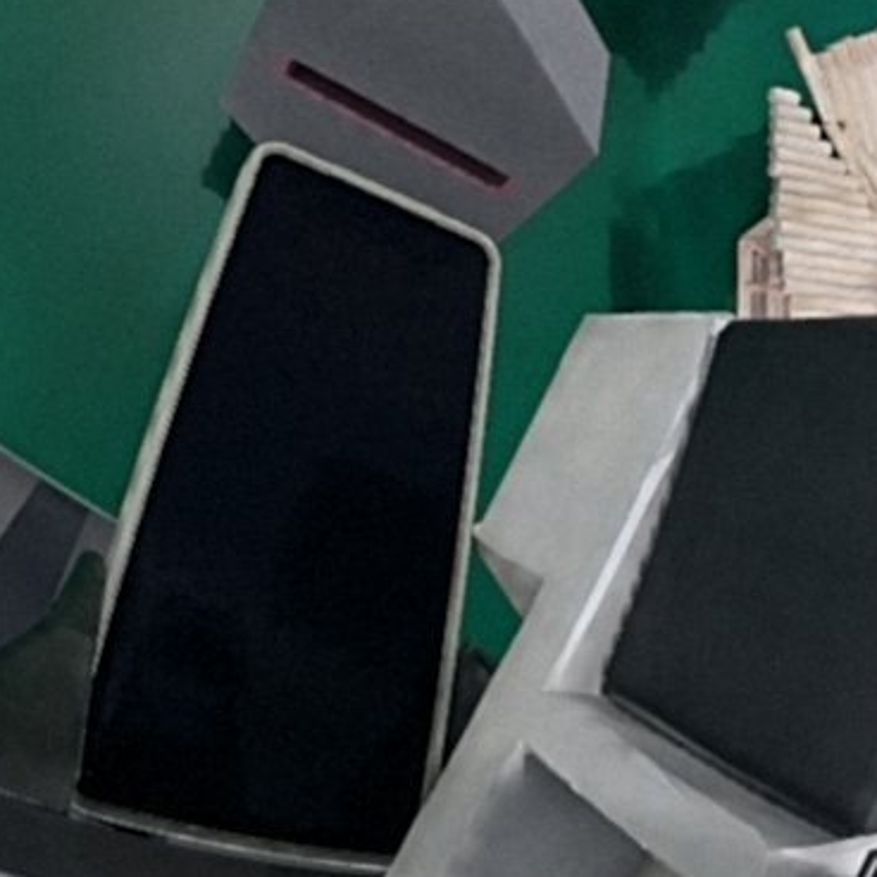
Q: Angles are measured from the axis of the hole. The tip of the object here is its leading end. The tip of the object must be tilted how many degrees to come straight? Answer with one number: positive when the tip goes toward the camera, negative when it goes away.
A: +2.9°
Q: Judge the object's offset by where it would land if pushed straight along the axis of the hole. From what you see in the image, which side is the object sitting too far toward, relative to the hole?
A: The right
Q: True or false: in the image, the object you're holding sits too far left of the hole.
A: False
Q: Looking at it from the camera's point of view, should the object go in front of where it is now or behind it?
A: behind
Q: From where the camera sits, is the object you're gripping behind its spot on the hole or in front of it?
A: In front
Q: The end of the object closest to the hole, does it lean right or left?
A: It leans left.
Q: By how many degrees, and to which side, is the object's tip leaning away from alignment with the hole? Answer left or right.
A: 5.6 degrees, left
